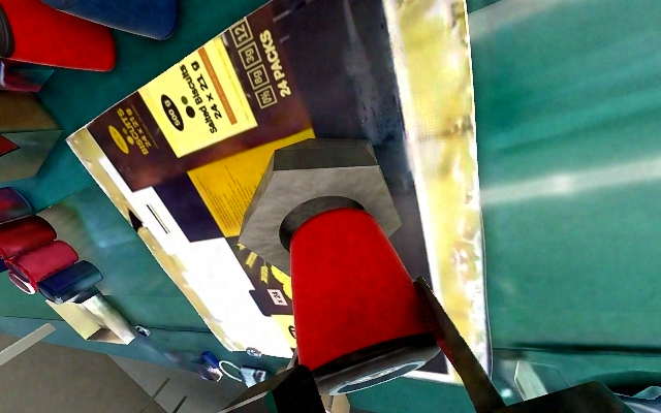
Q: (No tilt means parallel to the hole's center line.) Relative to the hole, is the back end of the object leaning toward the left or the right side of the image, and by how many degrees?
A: Toward the right side, 1.9 degrees

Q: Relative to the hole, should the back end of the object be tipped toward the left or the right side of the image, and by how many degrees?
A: Toward the left side, 1.9 degrees

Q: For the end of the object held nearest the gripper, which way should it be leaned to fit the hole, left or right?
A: left

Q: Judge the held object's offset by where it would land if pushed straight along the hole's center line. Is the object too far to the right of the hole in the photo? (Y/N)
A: Y

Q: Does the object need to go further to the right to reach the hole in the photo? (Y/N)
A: N

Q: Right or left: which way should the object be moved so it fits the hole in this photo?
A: left

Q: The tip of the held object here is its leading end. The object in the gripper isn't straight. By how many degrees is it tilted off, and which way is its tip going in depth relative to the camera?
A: 2.1°, tip toward the camera

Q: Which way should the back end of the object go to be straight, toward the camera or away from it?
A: Toward the camera, by 2.1°.

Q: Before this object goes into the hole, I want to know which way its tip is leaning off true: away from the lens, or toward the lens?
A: Toward the lens
